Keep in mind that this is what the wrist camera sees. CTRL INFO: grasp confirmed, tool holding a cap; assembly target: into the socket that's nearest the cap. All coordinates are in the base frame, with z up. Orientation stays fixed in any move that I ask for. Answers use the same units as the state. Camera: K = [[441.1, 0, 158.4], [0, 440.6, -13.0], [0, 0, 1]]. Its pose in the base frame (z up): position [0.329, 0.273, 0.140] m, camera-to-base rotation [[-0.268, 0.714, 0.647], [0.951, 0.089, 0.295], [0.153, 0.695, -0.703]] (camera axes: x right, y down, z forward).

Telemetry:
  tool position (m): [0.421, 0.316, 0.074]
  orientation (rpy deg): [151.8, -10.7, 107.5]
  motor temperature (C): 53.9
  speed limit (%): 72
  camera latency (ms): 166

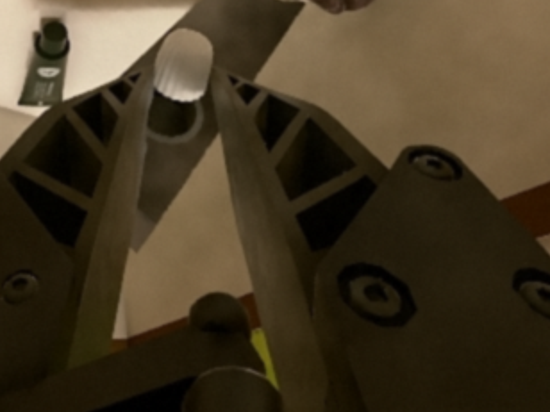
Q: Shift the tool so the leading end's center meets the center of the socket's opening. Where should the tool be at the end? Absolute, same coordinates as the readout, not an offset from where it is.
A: [0.434, 0.316, 0.075]

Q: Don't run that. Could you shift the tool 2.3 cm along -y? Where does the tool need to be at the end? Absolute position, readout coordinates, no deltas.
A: [0.421, 0.293, 0.074]

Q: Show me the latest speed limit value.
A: 72%
